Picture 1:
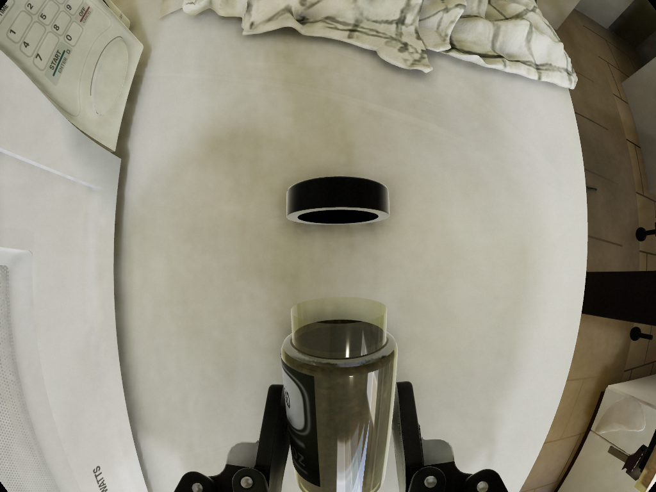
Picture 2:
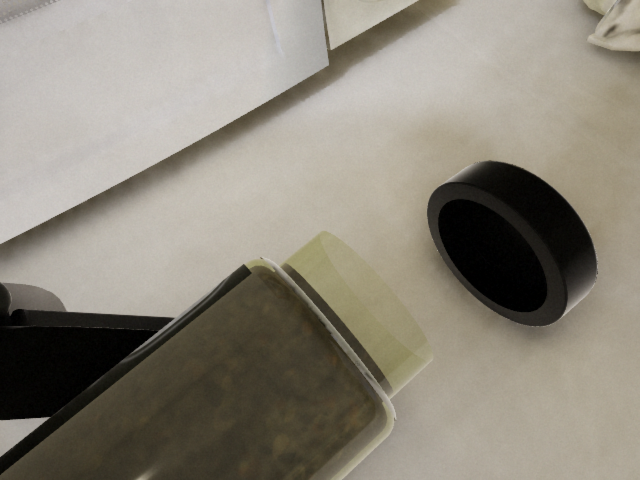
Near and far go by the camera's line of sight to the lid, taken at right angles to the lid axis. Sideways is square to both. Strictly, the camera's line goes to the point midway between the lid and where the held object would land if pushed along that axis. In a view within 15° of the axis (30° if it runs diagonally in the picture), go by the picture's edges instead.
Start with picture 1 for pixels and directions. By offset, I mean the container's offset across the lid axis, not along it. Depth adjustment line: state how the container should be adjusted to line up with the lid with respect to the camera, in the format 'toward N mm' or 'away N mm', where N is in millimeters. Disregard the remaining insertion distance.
away 18.9 mm
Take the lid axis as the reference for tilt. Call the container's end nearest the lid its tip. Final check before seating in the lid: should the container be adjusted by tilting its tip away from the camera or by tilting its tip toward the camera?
It should be adjusted by tilting its tip 7° away from the camera.
